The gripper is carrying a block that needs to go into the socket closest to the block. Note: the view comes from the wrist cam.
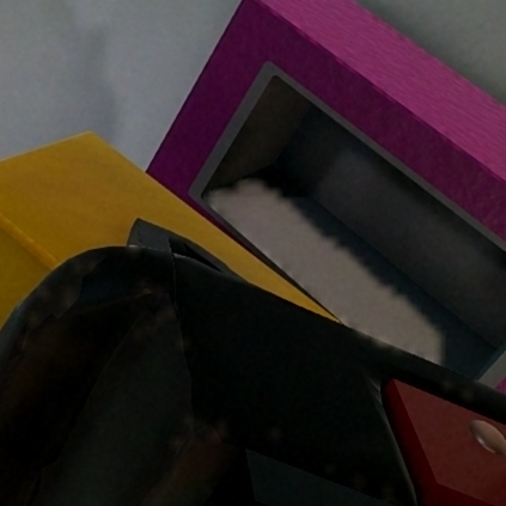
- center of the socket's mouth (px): [358, 239]
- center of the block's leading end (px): [187, 309]
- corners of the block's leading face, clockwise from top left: [89, 128], [397, 365], [290, 497], [15, 263]
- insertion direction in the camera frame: [0.59, -0.16, 0.79]
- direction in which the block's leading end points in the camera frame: [0.46, -0.15, 0.88]
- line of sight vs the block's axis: 31°
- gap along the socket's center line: 40.3 mm
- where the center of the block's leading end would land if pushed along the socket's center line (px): [294, 244]
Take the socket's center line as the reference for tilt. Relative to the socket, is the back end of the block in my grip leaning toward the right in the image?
Yes
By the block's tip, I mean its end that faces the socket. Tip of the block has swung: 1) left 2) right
1
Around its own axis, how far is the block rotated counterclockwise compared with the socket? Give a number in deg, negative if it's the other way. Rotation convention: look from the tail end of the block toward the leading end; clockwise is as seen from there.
1
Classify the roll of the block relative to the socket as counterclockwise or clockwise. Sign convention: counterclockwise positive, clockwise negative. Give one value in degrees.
1
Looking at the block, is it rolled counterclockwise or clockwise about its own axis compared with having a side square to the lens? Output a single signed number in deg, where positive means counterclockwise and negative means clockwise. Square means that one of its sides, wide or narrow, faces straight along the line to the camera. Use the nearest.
14
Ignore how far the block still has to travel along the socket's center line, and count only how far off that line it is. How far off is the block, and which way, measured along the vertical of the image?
3.8 mm toward the bottom
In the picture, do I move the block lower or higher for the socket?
Move it higher in the picture.
